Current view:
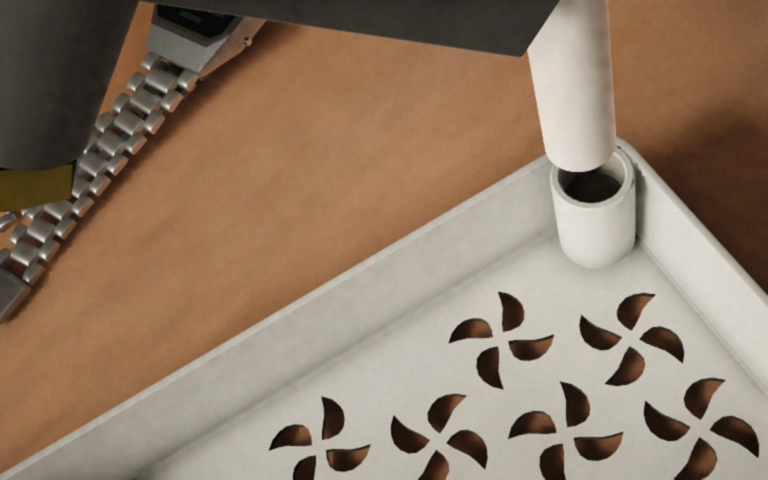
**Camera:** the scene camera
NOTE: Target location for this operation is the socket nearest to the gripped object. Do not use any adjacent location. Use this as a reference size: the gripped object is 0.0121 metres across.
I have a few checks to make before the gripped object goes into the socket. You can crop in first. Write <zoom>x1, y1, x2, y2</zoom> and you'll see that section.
<zoom>388, 0, 768, 380</zoom>
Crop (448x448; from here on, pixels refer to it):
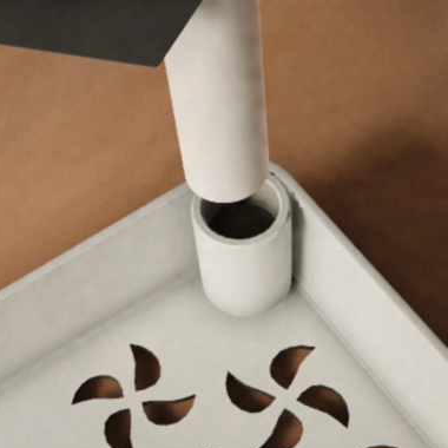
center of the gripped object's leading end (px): x=226, y=169
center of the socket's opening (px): x=240, y=205
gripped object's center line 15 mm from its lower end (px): x=218, y=105
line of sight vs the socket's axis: 33°
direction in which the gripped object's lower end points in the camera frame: [0.25, 0.49, 0.83]
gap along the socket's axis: 18.6 mm
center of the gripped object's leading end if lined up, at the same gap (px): x=235, y=138
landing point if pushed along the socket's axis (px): x=233, y=235

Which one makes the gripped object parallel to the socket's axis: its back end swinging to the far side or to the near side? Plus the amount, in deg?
1° to the near side

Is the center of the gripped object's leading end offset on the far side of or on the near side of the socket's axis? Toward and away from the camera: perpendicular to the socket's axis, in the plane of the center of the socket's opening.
near side

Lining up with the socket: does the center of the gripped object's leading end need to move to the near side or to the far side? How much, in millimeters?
5.5 mm to the far side

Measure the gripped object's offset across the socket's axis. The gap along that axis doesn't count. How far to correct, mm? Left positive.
-1.6 mm

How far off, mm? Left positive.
1.6 mm
